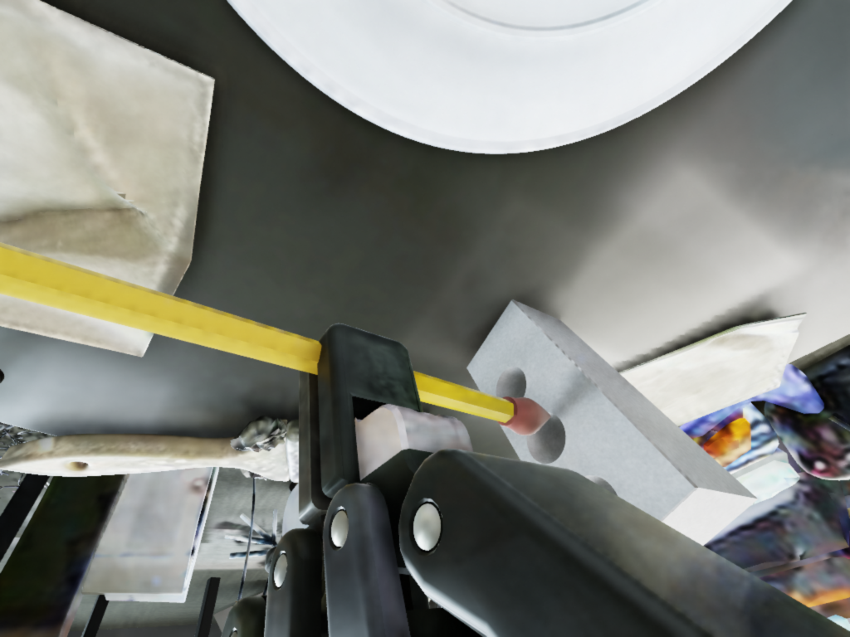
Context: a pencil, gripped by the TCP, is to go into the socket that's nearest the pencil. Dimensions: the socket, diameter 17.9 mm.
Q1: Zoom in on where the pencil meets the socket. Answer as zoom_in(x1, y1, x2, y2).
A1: zoom_in(430, 340, 640, 550)
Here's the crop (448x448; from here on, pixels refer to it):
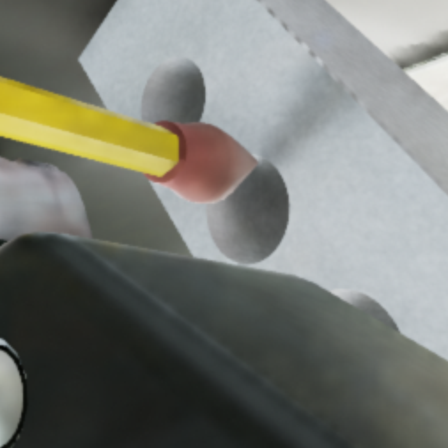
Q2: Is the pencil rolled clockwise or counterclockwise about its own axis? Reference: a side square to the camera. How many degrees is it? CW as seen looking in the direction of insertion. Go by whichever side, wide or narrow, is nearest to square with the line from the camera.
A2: Clockwise, 33°
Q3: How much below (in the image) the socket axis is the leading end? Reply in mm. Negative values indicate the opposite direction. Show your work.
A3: Leading end at (242, 174), socket at (245, 207)
Gap along the axis ≈ 2.2 mm
Pushed straight in, it lands at (251, 176)
Its miss has a component of 31.7 px toward the top of the picture
Scale that way ≈ 6.1 px/mm
Offset = 31.7 / 6.1 = 5.2 mm
Answer: -5.2
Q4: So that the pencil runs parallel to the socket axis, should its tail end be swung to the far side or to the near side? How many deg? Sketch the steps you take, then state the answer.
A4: Leading end at (242, 174)
30 mm back along its center line: (123, 141)
If it were straight, that would be at (102, 139)
The difference has a component of 19.2 px to the near side
At about 4.26 px/mm, that's 19.2 / 4.26 = 4.5 mm
Its tail end leans asin(4.5 / 30) = 9° that way, so its leading end points to the far side
Answer: Far side, 9°
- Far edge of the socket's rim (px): (207, 197)
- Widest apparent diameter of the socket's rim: 110 px
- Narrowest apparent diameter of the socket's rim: 83 px
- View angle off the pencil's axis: 34°
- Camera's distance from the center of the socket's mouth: 15.0 cm
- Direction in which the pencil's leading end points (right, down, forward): [0.76, 0.32, 0.57]
